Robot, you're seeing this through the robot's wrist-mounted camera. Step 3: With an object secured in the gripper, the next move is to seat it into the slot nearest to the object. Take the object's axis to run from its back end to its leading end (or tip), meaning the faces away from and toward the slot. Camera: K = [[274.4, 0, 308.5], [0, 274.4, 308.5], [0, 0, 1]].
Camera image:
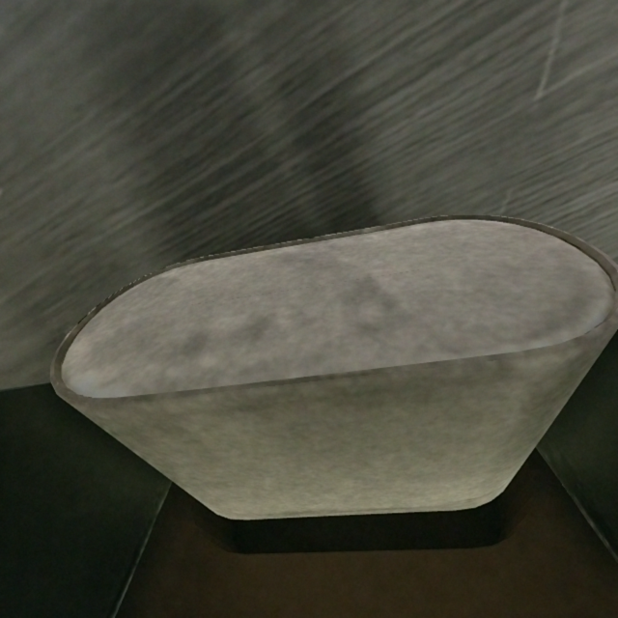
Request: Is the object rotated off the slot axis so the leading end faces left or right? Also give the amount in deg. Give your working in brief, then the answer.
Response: Leading end at x=340, y=434
30 mm back along its center line: x=318, y=349
If it were straight, that would be at x=318, y=347
The difference has a component of 1.0 px left
At about 5.91 px/mm, that's 1.0 / 5.91 = 0.2 mm
Its back end leans asin(0.2 / 30) = 0° that way
So: 0°

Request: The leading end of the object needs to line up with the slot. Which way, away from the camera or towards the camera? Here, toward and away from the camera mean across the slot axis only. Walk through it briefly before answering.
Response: Leading end at x=340, y=434, slot at x=344, y=452
Gap along the axis ≈ 2.5 mm
Pushed straight in, it lands at x=341, y=439
Its miss has a component of 13.7 px away from the camera
Scale that way ≈ 4.29 px/mm
Offset = 13.7 / 4.29 = 3.2 mm
So: towards

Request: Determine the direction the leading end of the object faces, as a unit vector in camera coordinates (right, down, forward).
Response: [0.19, 0.76, 0.62]

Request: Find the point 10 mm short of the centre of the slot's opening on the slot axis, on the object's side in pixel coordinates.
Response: x=339, y=431

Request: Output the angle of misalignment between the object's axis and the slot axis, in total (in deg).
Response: 1°
